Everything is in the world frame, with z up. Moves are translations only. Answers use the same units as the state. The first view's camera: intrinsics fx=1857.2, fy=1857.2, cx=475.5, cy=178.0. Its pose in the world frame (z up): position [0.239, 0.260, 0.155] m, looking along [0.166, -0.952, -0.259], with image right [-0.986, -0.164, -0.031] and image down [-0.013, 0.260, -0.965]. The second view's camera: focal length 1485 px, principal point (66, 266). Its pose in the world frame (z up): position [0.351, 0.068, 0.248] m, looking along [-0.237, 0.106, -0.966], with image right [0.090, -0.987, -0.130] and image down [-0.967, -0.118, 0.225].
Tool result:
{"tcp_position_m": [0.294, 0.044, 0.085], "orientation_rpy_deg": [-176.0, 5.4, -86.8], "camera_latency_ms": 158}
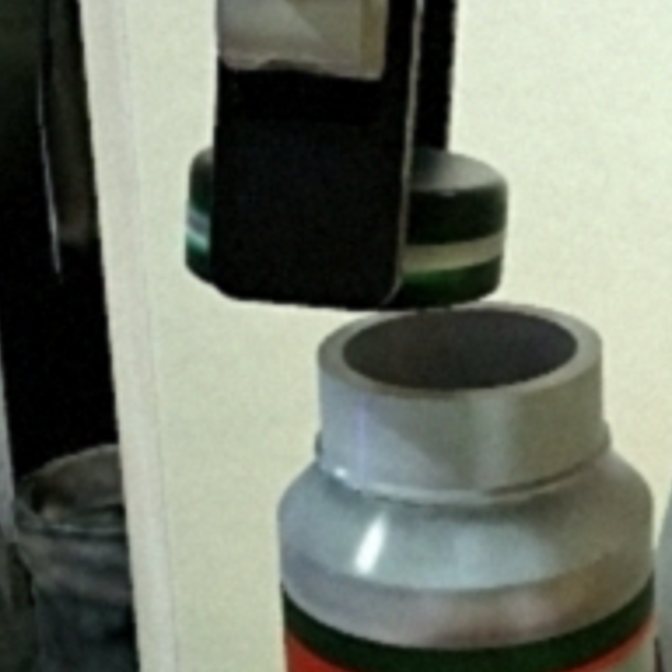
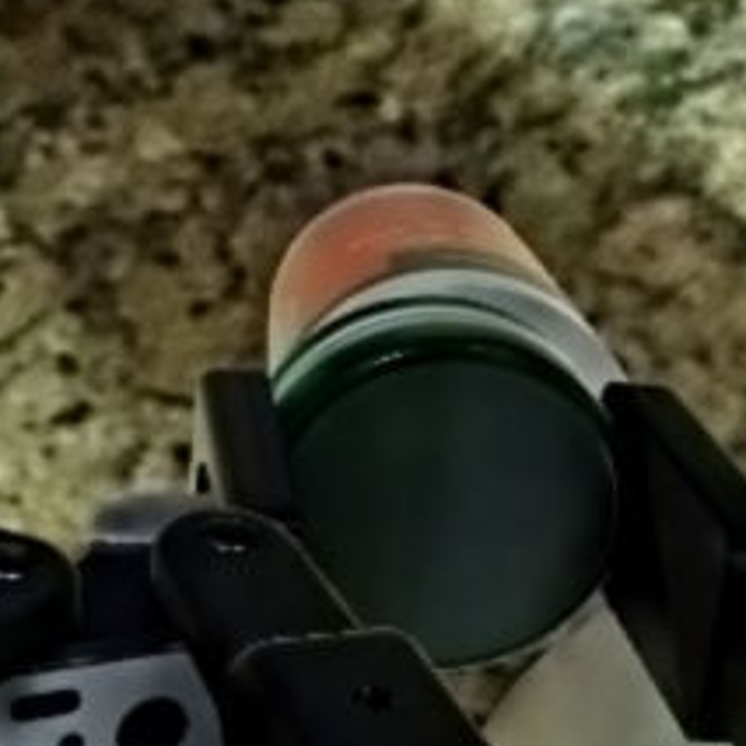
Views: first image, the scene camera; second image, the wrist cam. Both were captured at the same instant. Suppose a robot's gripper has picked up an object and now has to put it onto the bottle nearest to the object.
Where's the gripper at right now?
[0.294, 0.044, 0.085]

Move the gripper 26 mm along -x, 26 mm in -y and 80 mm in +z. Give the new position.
[0.268, 0.018, 0.165]
